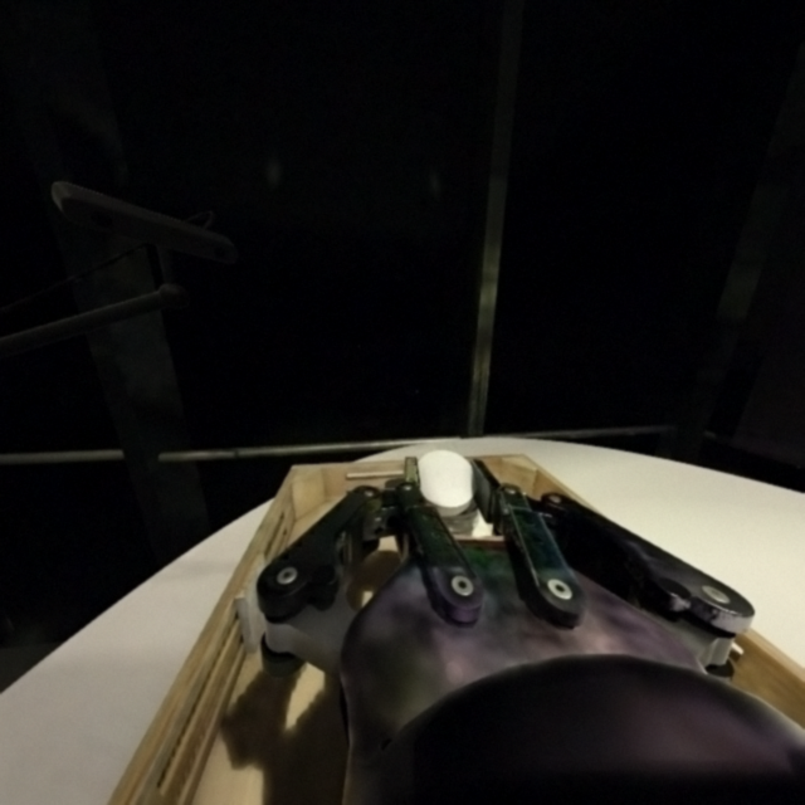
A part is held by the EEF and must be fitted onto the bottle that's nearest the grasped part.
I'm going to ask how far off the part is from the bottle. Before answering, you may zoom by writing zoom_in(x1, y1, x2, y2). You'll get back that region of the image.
zoom_in(380, 440, 510, 570)
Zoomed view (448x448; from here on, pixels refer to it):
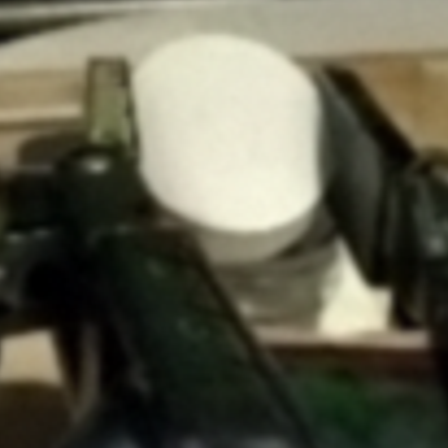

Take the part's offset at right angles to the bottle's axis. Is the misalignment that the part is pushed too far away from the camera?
No

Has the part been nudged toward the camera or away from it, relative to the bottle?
Toward it

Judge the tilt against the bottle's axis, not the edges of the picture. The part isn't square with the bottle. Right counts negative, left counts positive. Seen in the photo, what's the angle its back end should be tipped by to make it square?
6.7°

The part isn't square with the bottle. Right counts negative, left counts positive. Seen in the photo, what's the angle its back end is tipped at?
-6.7°

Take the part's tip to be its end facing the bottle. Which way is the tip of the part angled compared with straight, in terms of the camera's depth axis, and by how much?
Away from the camera, 27.0°

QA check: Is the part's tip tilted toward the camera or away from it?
The tip is tilted 27.0° away from the camera.

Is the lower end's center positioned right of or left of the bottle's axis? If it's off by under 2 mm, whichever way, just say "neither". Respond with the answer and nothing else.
Left

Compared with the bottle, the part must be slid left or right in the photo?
Right
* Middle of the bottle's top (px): (252, 196)
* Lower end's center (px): (217, 155)
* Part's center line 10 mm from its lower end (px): (225, 128)
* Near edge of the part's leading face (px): (199, 258)
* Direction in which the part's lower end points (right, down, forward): [-0.03, 0.72, 0.69]
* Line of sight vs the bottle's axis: 54.2°
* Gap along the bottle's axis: 11.2 mm
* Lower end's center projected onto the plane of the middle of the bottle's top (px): (213, 205)
